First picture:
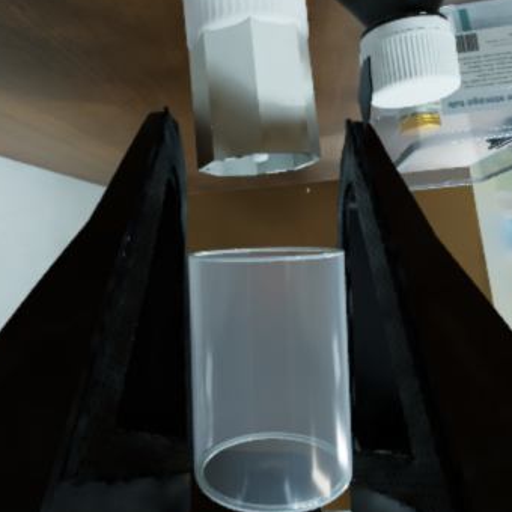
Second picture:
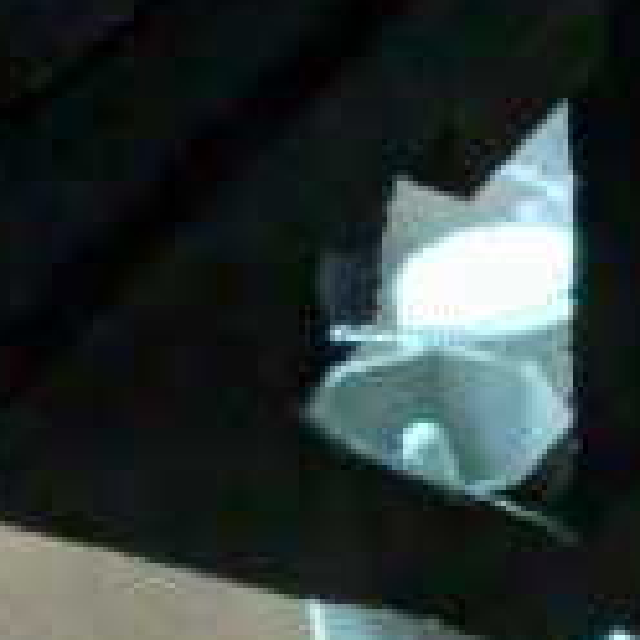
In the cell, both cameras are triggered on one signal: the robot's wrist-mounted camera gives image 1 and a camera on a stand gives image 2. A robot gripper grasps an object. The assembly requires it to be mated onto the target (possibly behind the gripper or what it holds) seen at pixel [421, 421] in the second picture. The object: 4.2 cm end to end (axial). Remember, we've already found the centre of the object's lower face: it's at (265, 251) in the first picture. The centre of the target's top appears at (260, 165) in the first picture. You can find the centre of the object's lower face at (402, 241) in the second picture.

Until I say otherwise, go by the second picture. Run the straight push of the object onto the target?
No. Swing the object's tail end 5 degrees left, pivoting on its leading end. Then guide it straight on.
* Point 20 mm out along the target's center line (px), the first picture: (269, 262)
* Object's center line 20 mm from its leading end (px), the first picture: (269, 354)
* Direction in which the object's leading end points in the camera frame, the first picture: [-0.03, -0.99, 0.11]
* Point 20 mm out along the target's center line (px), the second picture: (394, 213)
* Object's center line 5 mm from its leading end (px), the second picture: (399, 185)
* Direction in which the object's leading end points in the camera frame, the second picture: [0.07, 0.73, 0.68]
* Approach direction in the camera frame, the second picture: [0.15, 0.74, 0.66]
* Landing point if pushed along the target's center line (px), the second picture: (425, 424)
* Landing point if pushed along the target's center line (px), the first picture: (257, 165)
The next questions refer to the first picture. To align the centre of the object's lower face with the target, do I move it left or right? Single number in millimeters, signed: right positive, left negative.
0.6
